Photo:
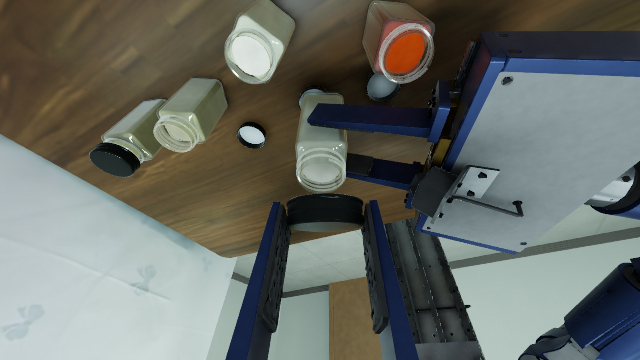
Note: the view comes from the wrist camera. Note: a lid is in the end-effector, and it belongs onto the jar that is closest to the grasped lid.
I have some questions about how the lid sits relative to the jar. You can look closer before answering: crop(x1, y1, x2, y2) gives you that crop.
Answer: crop(220, 50, 470, 300)
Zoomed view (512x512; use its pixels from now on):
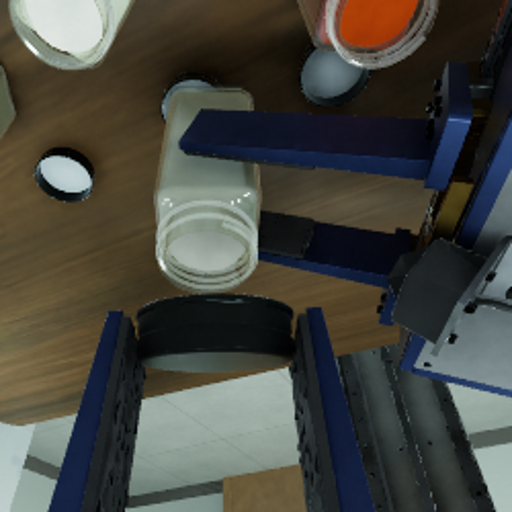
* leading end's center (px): [214, 314]
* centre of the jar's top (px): [206, 264]
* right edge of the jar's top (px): [256, 265]
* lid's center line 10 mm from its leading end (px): [215, 352]
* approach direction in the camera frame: [0.02, -0.73, 0.68]
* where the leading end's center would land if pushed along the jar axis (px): [215, 217]
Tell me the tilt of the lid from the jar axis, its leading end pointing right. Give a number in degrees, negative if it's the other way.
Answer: -2
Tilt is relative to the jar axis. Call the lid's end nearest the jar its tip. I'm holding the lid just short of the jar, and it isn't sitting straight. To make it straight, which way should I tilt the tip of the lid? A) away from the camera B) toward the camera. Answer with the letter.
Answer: A
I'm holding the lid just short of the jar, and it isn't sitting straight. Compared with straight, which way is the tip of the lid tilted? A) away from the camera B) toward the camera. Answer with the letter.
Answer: B
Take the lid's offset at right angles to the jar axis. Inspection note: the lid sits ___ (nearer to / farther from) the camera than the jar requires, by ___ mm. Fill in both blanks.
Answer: Nearer to, 22.4 mm
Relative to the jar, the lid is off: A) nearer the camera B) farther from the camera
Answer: A
